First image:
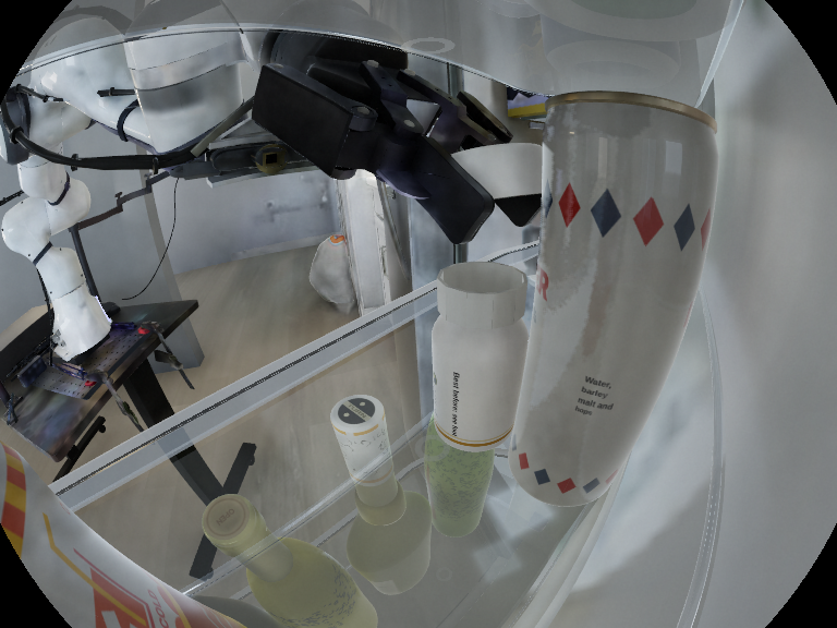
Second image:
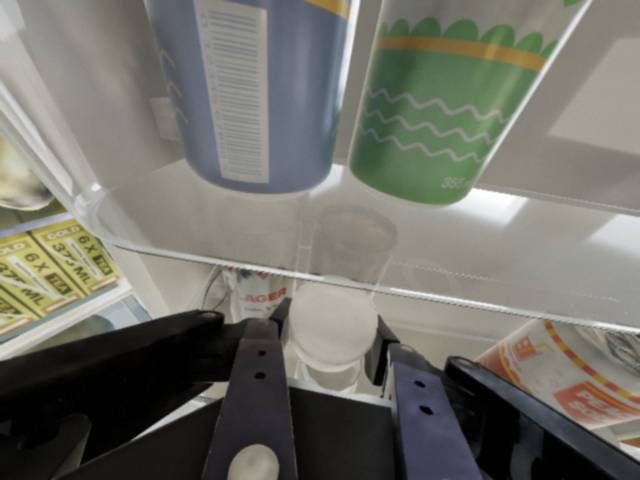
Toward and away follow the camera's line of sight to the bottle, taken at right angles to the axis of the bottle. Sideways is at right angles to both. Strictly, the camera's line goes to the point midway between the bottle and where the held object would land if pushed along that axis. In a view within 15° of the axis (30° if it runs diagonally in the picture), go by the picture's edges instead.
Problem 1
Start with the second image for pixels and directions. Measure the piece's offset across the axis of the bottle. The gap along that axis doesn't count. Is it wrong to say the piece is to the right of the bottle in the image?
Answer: Yes
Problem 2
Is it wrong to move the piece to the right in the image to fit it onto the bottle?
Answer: No
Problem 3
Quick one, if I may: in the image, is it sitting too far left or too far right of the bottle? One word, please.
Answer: left
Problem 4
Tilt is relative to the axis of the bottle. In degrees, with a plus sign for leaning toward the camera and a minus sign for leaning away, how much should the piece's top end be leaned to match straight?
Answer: -13°
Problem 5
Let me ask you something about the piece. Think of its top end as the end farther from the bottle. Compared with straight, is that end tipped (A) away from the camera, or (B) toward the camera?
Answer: B
